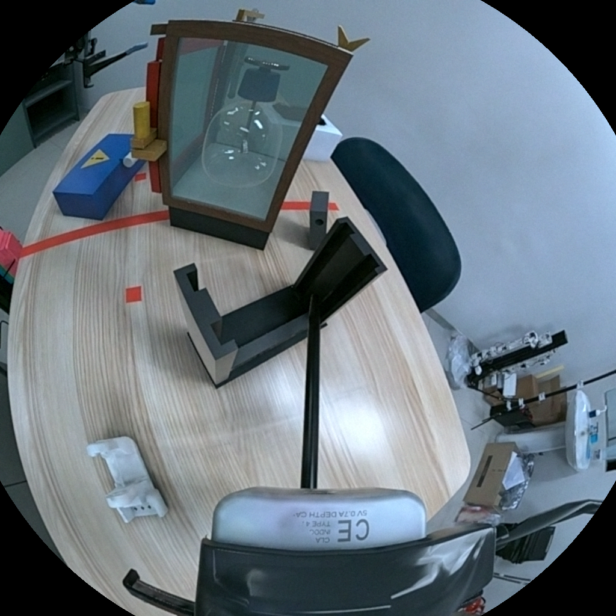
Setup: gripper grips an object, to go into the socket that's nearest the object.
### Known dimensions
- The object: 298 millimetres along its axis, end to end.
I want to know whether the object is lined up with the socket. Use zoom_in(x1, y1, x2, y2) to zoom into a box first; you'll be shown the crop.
zoom_in(260, 210, 400, 350)
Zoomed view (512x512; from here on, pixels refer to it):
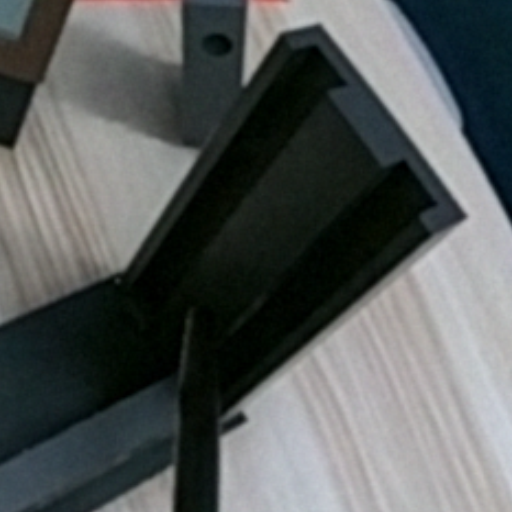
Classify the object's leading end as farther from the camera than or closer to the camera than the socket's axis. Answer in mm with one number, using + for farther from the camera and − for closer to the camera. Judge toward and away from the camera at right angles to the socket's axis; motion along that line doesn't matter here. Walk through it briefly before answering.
Leading end at (201, 309), socket at (217, 45)
Gap along the axis ≈ 101.7 mm
Pushed straight in, it lands at (227, 58)
Its miss has a component of 11.8 px farther from the camera
Scale that way ≈ 2.09 px/mm
Offset = 11.8 / 2.09 = 5.6 mm
So: 5.6
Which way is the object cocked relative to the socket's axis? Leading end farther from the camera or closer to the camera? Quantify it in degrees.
farther, 14 degrees
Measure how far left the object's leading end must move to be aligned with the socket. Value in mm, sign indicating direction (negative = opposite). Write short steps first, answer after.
Leading end at (201, 309), socket at (217, 45)
Gap along the axis ≈ 101.7 mm
Pushed straight in, it lands at (227, 58)
Its miss has a component of 11.6 px right
Scale that way ≈ 2.92 px/mm
Offset = 11.6 / 2.92 = 4.0 mm
So: 4.0
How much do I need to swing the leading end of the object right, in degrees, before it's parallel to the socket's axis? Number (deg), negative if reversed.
3
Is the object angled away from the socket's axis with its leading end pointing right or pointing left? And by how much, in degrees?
left, 3 degrees
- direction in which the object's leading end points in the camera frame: [0.04, -0.76, 0.65]
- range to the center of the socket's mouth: 30.9 cm
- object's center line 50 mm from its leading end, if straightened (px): (183, 478)
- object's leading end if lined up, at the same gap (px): (188, 298)
